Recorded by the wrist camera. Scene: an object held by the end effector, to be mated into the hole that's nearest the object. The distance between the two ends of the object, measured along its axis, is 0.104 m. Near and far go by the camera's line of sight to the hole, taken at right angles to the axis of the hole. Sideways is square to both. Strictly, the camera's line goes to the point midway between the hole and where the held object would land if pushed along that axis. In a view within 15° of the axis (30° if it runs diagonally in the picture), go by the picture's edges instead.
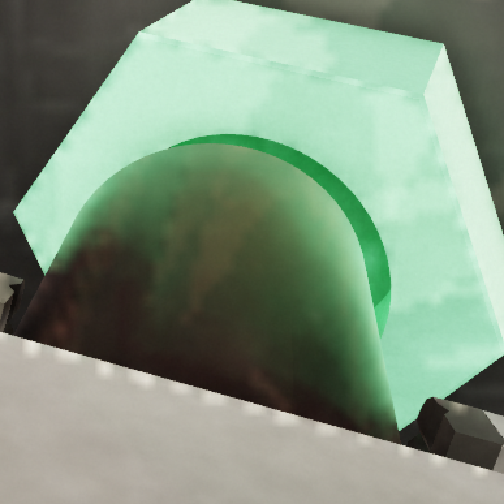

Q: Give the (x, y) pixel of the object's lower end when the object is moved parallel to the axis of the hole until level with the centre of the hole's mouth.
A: (230, 264)
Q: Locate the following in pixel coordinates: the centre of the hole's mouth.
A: (242, 278)
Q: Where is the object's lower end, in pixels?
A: (212, 291)
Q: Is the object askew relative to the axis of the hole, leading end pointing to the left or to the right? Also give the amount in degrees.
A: 13 degrees left
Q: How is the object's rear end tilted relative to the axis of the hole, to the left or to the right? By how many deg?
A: 13 degrees right
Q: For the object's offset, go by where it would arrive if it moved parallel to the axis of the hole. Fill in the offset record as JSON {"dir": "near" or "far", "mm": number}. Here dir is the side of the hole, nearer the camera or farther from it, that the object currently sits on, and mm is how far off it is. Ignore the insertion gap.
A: {"dir": "near", "mm": 2}
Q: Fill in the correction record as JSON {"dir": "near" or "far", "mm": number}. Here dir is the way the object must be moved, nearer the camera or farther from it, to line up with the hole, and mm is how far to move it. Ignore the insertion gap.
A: {"dir": "far", "mm": 2}
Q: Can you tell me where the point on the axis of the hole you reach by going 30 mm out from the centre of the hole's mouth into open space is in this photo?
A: (206, 336)
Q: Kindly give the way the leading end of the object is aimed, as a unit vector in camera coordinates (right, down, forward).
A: [0.05, -0.41, 0.91]
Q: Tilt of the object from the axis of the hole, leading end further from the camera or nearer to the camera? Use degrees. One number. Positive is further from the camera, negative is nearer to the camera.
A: 9
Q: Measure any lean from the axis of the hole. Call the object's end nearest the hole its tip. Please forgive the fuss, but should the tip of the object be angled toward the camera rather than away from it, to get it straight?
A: Yes
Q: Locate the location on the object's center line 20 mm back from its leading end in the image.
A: (206, 332)
